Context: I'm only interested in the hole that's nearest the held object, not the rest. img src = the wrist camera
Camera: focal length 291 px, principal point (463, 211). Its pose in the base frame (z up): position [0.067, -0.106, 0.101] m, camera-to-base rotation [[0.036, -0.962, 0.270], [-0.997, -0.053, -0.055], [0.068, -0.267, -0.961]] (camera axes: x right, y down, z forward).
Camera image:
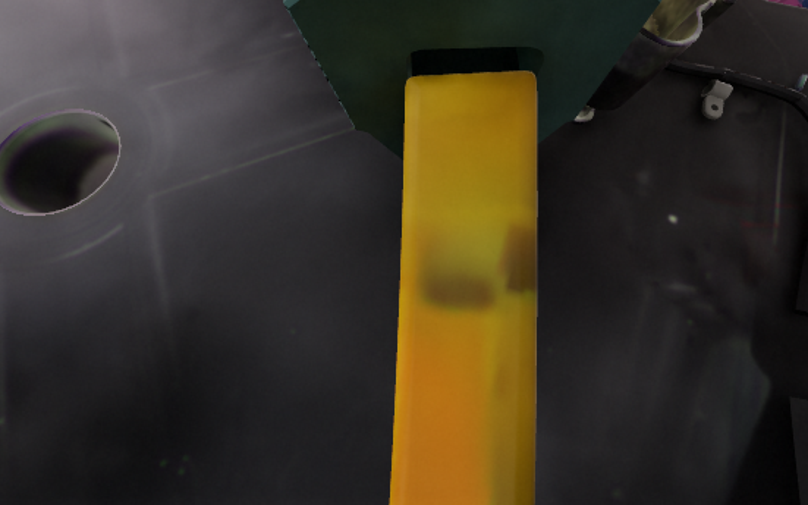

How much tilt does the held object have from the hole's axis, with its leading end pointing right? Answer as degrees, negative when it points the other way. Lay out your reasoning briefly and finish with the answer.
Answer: Leading end at (472, 86)
50 mm back along its center line: (457, 392)
If it were straight, that would be at (508, 422)
The difference has a component of 52.4 px left
At about 7.02 px/mm, that's 52.4 / 7.02 = 7.5 mm
Its rear end leans asin(7.5 / 50) = 9° that way, so its leading end points right
Answer: +9
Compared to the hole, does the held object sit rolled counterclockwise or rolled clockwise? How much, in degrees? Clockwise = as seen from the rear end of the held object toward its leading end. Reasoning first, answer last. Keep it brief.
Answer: Across its leading end, its midline runs from (414, 86) to (532, 86)
Matched to the hole, that would run from (413, 82) to (530, 91)
So it's rolled about 8° counterclockwise
Answer: 8° counterclockwise
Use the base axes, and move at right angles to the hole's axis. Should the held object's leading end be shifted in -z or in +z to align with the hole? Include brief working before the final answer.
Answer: Move right ≈ 0.3 mm, along [0.12, -0.98, 0.17]
Move away from the camera ≈ 1.6 mm, along [0.02, -0.17, -0.99]
z: 0.3 × 0.17 + 1.6 × -0.99 = -1.5 mm
Answer: -z
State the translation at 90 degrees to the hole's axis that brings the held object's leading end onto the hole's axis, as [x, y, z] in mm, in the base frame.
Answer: [0.1, -0.5, -1.6]
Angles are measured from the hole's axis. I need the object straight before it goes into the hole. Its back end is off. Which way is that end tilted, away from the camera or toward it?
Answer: Away from the camera.
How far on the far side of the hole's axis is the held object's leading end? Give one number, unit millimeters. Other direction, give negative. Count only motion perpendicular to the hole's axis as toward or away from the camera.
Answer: -1.6
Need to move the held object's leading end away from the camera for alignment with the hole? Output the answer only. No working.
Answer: Yes
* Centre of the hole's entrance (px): (473, 80)
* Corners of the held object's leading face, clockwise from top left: (404, 65), (538, 64), (527, 104), (423, 103)
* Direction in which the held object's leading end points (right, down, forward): [0.05, -1.00, 0.08]
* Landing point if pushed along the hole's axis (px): (471, 74)
